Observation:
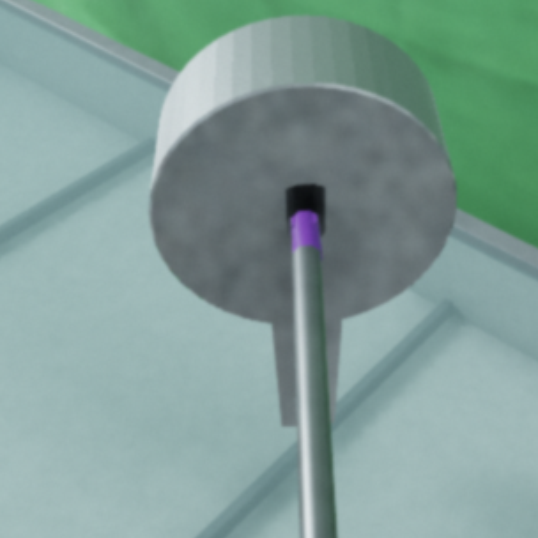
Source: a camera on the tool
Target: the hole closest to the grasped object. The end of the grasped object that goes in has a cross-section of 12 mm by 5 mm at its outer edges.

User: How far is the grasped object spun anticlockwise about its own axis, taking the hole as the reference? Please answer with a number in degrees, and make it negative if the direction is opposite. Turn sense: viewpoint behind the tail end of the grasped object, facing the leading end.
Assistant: +5

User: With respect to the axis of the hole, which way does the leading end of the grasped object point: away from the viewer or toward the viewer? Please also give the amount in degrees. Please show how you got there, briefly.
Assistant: If it were straight, the grasped object would be seen about 40° from end-on
It's seen about 41° from end-on
Its tail end leans 41 - 40 = 1° away from the viewer, so its leading end points toward the viewer
Final answer: toward, 1 deg

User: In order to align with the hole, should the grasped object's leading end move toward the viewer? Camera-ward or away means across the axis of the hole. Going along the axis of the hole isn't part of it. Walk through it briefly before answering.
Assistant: Leading end at [306, 232], hole at [305, 213]
Gap along the axis ≈ 12.2 mm
Pushed straight in, it lands at [304, 192]
Its miss has a component of 21.2 px toward the viewer
Scale that way ≈ 3.91 px/mm
Offset = 21.2 / 3.91 = 5.4 mm
Final answer: no

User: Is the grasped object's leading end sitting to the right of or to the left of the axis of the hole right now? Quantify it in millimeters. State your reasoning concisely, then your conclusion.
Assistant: Leading end at [306, 232], hole at [305, 213]
Gap along the axis ≈ 12.2 mm
Pushed straight in, it lands at [304, 192]
Its miss has a component of 0.1 px to the left
Scale that way ≈ 4.98 px/mm
Offset = 0.1 / 4.98 = 0.0 mm
Final answer: 0.0 mm
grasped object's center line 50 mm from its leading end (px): [316, 450]
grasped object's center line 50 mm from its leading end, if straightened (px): [320, 448]
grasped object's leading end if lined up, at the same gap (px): [308, 254]
